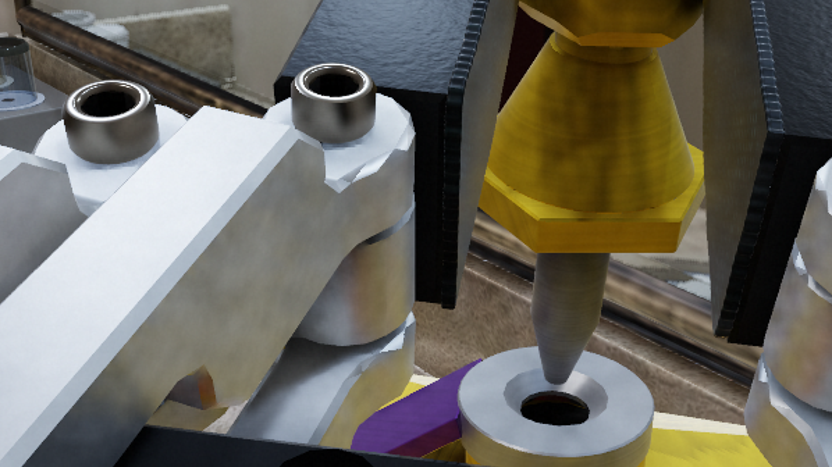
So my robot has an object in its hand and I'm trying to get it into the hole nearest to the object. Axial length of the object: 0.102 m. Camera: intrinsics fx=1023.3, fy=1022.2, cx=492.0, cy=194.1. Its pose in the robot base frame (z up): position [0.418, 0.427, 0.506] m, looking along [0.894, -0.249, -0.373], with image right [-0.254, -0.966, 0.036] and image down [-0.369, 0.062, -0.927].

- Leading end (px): (556, 376)
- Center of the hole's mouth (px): (555, 395)
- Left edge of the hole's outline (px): (507, 391)
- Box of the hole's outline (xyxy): [507, 369, 603, 423]
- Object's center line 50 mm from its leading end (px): (599, 72)
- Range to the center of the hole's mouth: 16.0 cm
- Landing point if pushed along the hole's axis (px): (554, 401)
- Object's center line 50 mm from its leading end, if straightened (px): (578, 49)
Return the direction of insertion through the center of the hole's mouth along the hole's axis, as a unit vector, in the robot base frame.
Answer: [0.00, 0.00, -1.00]
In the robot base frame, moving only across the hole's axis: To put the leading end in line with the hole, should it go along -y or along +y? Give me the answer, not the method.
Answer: -y
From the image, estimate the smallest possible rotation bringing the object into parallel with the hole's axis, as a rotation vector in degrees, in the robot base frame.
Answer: [0, 10, 0]
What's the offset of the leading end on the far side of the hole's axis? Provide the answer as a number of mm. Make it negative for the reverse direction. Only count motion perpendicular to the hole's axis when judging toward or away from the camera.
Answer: -1.6
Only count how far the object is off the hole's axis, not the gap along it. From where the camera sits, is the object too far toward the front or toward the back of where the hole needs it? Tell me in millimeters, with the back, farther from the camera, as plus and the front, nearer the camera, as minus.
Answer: -1.6 mm
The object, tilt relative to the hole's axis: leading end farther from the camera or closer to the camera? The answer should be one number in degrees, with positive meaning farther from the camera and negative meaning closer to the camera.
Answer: 10
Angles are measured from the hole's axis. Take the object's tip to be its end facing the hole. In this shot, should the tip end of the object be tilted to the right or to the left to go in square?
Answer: It should be tilted to the right.
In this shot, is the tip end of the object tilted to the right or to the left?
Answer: It's tilted to the left.
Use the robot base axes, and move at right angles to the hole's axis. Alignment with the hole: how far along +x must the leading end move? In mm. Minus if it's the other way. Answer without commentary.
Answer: 1.5
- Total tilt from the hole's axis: 10°
